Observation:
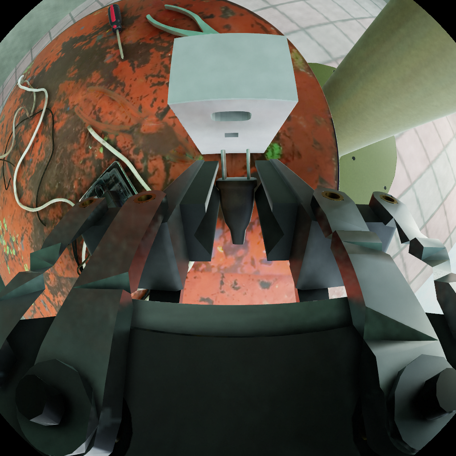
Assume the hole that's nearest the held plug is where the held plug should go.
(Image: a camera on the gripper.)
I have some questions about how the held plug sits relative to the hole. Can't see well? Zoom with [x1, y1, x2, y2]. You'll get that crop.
[120, 90, 350, 320]
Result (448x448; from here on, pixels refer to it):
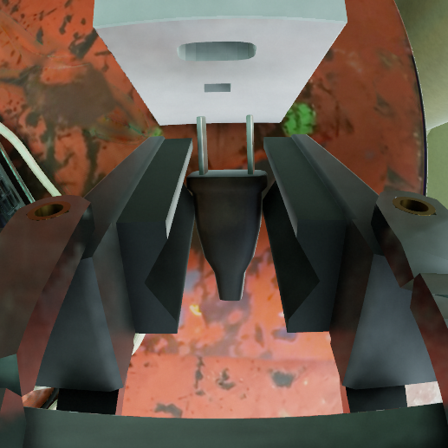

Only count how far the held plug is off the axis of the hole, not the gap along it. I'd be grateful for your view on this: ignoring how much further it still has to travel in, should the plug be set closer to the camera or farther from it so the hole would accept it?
farther

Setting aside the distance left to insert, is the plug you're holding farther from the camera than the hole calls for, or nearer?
Nearer

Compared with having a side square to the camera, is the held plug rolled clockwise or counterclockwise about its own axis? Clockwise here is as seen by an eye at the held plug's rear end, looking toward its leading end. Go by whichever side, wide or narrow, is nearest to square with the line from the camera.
Counterclockwise

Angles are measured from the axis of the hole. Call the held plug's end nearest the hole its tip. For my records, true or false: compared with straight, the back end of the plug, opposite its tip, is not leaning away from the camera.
False

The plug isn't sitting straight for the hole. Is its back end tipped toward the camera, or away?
Away

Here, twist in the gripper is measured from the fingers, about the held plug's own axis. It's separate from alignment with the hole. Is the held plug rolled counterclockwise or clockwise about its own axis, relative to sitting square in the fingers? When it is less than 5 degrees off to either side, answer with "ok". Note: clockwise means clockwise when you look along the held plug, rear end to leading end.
Counterclockwise

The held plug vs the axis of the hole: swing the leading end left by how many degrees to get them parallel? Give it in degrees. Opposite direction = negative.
-1

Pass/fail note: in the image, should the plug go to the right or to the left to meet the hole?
To the left

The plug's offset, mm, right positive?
1.8 mm

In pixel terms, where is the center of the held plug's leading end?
(225, 115)

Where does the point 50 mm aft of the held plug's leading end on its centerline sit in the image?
(230, 285)

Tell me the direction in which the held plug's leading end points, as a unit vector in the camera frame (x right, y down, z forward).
[-0.04, -0.92, -0.38]

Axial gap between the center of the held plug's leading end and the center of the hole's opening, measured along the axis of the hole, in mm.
21.0 mm

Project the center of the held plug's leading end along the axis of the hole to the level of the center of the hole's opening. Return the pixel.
(222, 45)

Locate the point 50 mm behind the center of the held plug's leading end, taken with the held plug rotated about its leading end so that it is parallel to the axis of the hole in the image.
(229, 299)
